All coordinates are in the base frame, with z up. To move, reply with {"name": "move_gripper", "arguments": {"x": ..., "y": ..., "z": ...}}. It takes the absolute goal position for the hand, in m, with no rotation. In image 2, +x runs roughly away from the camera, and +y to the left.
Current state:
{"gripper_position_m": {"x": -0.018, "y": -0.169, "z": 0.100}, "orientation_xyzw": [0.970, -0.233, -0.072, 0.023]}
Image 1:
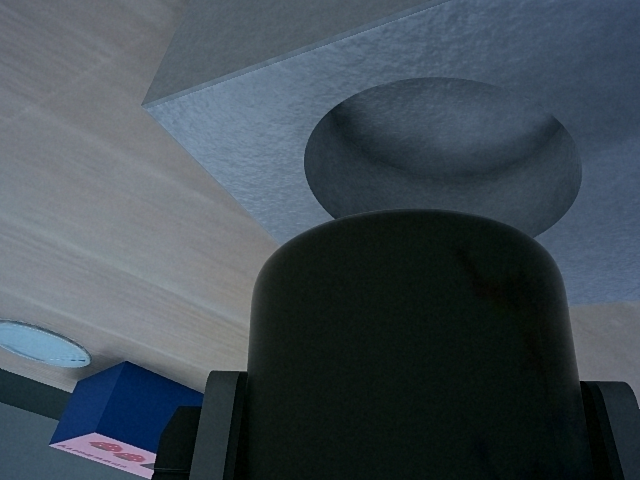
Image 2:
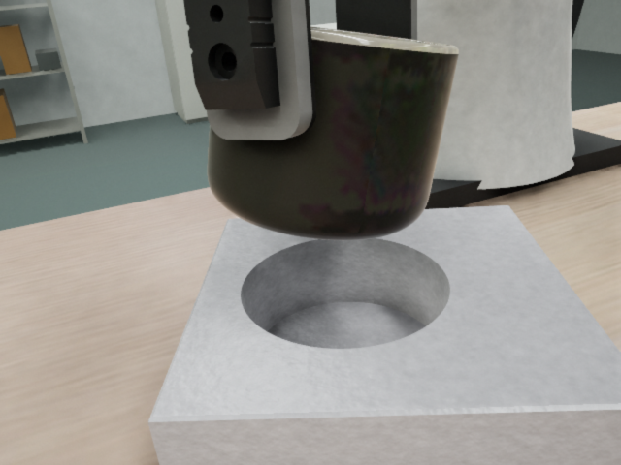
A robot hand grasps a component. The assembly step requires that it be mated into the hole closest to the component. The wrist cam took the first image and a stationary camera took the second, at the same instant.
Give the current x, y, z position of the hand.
{"x": -0.018, "y": -0.169, "z": 0.100}
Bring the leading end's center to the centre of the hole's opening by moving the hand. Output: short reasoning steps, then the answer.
Now at {"x": -0.018, "y": -0.169, "z": 0.100}
Move by {"x": 0.002, "y": -0.007, "z": -0.026}
x: -0.018 + 0.002 = -0.016
y: -0.169 - 0.007 = -0.176
z: 0.100 - 0.026 = 0.074
Answer: {"name": "move_gripper", "arguments": {"x": -0.016, "y": -0.176, "z": 0.074}}
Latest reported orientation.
[0.970, -0.233, -0.072, 0.023]
